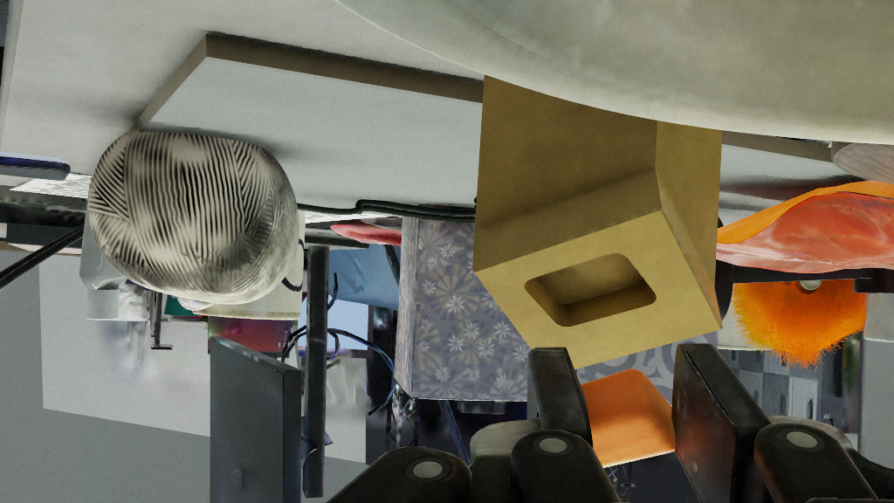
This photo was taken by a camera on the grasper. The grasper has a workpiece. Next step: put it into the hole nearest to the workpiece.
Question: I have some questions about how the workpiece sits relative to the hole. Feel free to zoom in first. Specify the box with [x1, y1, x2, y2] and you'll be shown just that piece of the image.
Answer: [450, 153, 800, 503]
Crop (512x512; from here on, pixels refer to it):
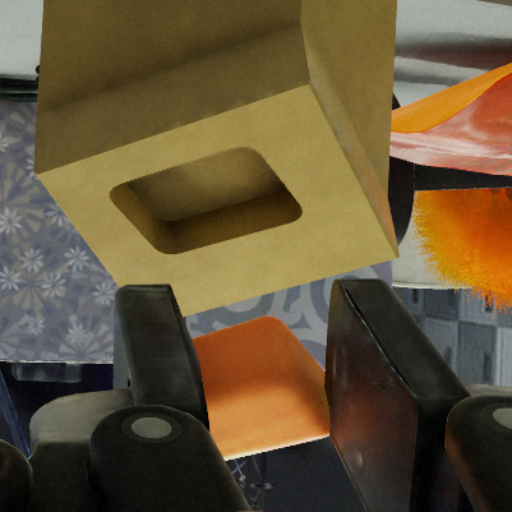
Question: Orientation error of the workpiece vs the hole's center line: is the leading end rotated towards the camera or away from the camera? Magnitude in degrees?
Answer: away, 3.2 degrees
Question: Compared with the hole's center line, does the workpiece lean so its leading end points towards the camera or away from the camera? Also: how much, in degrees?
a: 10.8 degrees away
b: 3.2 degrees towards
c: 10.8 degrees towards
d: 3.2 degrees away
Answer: d
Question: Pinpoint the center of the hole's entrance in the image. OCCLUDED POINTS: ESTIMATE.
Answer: (205, 203)
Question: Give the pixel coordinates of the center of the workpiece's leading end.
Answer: (233, 358)
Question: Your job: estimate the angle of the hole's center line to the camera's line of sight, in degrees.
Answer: 47.7 degrees
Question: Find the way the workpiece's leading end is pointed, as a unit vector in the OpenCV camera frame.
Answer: [0.06, -0.67, 0.74]
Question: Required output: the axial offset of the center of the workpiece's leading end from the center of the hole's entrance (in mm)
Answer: 29.7 mm
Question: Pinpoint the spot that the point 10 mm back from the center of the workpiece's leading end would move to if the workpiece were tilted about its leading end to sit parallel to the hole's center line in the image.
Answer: (238, 419)
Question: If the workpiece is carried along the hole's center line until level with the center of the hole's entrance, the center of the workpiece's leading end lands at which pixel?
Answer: (220, 202)
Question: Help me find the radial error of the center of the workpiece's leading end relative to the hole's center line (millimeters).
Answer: 2.2 mm
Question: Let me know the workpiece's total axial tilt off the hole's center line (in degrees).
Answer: 3.3 degrees
